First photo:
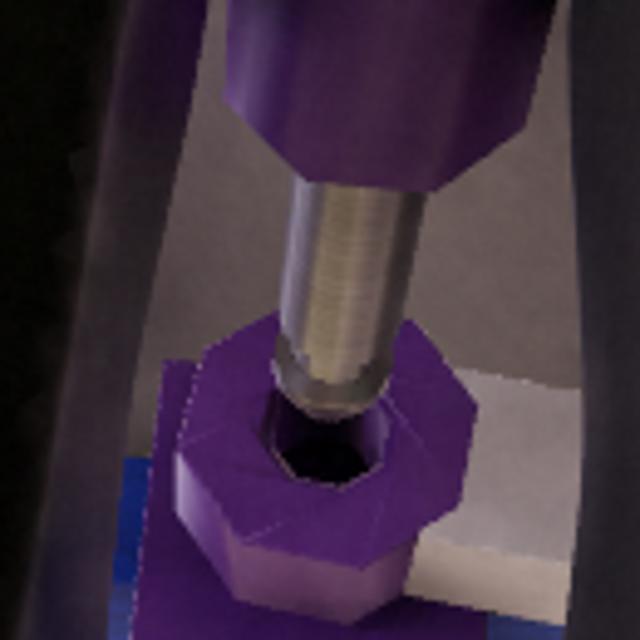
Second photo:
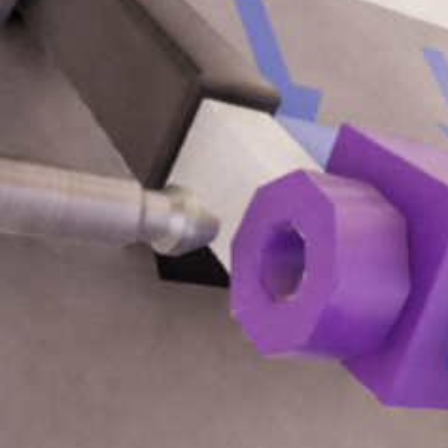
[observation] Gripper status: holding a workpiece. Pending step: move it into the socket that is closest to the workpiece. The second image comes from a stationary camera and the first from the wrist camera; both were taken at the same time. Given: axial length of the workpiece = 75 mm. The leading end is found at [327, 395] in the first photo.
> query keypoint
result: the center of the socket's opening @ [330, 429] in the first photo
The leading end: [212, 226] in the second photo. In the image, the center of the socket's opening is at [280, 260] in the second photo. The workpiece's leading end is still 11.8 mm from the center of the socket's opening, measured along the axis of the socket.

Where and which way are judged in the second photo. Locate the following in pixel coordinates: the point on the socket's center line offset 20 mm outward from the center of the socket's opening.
[139, 244]

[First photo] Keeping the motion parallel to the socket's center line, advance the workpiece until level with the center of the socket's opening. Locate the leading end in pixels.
[317, 470]

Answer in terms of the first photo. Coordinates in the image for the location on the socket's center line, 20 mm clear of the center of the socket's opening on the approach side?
[348, 292]

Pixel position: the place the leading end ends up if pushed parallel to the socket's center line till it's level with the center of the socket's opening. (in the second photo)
[292, 236]

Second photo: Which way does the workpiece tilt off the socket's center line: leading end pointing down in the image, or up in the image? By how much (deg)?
Down, 1.3°

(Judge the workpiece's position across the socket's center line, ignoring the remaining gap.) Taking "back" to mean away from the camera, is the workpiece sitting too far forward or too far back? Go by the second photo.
too far forward

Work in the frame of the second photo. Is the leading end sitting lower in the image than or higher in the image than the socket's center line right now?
Higher

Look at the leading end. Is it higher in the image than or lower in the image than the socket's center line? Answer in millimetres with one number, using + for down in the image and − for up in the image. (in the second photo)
-3

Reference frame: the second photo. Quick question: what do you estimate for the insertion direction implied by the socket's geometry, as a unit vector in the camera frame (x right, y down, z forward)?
[0.79, 0.18, 0.58]

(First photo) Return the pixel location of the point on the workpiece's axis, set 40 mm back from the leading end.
[380, 46]

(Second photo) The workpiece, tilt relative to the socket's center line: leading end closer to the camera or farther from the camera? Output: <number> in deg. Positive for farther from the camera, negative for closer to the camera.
-0.3

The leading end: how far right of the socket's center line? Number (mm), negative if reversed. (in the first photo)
-1

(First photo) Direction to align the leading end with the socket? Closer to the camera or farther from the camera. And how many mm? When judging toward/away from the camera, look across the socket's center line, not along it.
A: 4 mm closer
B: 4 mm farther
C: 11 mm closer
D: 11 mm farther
B

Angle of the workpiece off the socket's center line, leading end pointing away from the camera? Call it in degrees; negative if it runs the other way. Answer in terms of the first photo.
1.0
